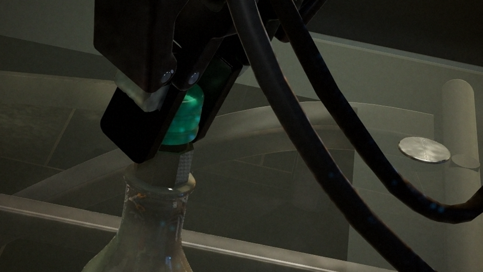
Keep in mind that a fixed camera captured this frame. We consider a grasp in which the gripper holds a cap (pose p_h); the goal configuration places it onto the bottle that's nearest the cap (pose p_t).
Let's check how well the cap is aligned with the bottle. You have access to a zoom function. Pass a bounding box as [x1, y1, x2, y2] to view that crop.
[110, 90, 230, 210]
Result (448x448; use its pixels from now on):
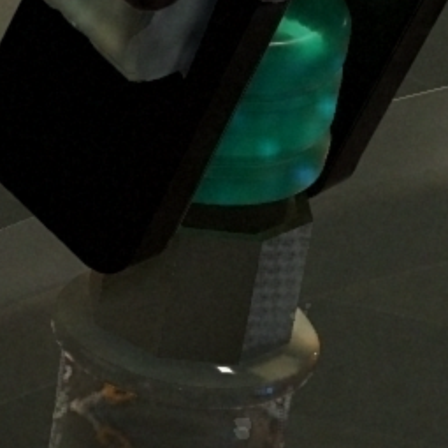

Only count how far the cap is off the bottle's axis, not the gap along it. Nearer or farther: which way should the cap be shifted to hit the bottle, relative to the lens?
Farther

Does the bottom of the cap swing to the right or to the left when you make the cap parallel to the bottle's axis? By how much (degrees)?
Right, 1°

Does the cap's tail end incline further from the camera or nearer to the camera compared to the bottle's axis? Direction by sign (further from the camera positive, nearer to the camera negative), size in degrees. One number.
-1

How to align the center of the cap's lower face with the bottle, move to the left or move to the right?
Right

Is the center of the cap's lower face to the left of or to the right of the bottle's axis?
Left
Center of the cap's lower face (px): (192, 143)
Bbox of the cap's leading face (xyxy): [60, 80, 323, 208]
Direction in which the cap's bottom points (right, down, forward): [-0.20, 0.88, 0.44]
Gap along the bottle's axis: 0.0057 m
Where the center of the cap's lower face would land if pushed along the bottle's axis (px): (182, 196)
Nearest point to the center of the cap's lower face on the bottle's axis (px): (220, 139)
